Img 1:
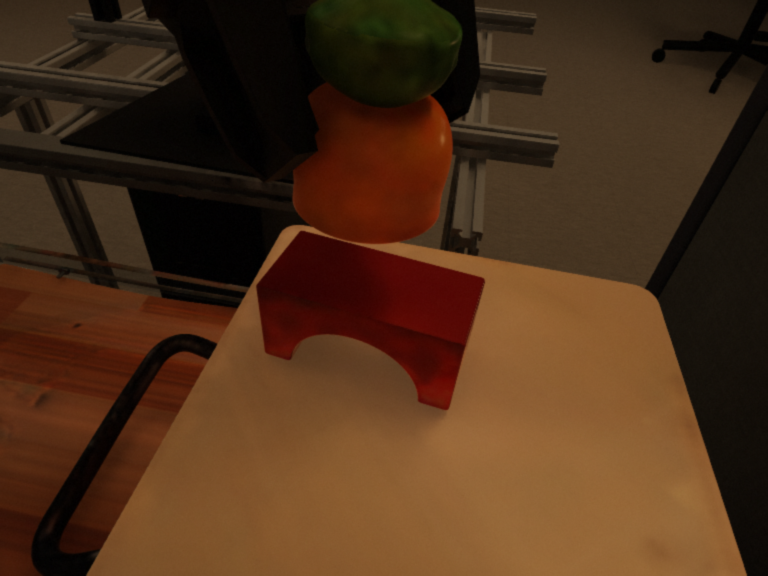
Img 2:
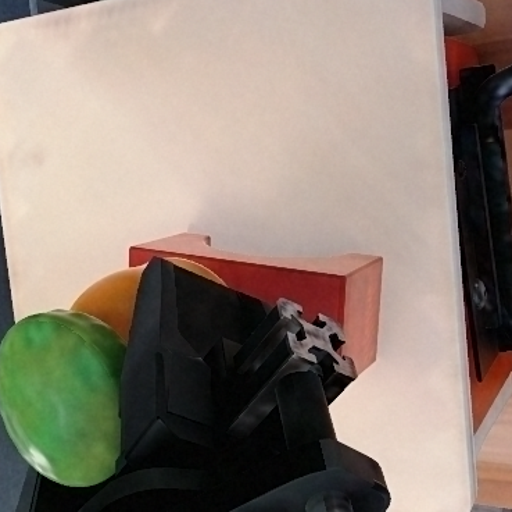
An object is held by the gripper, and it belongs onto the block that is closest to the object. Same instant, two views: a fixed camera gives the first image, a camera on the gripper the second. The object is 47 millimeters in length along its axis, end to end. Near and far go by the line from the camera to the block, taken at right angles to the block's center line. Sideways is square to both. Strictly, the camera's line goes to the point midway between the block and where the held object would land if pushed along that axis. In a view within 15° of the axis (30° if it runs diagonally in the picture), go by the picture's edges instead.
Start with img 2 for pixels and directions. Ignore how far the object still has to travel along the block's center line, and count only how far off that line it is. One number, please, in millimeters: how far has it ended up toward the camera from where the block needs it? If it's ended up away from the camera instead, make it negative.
+2.9 mm
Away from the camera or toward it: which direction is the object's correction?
Away from the camera.
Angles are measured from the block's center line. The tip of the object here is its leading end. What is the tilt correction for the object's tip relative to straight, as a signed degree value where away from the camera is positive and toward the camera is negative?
+2.9°
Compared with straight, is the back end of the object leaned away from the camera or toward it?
Away from the camera
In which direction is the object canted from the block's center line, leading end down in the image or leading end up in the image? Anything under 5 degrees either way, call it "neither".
neither
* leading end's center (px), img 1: [366, 202]
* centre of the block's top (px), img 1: [373, 280]
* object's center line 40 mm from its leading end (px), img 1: [383, 30]
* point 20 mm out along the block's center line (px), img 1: [377, 223]
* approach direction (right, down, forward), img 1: [-0.06, 0.74, 0.67]
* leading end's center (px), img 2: [181, 337]
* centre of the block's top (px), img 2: [225, 315]
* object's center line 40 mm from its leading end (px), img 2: [64, 397]
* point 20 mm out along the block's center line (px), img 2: [185, 334]
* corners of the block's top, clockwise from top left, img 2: [126, 245], [345, 275], [338, 396], [125, 348]
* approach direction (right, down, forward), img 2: [0.55, -0.13, 0.82]
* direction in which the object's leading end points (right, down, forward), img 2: [0.58, -0.17, 0.79]
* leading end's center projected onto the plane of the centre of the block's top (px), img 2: [234, 312]
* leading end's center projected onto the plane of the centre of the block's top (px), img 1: [363, 281]
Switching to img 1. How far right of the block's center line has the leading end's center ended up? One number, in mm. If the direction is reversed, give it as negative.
-2.9
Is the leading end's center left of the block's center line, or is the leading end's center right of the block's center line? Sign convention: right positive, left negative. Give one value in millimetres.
-2.9
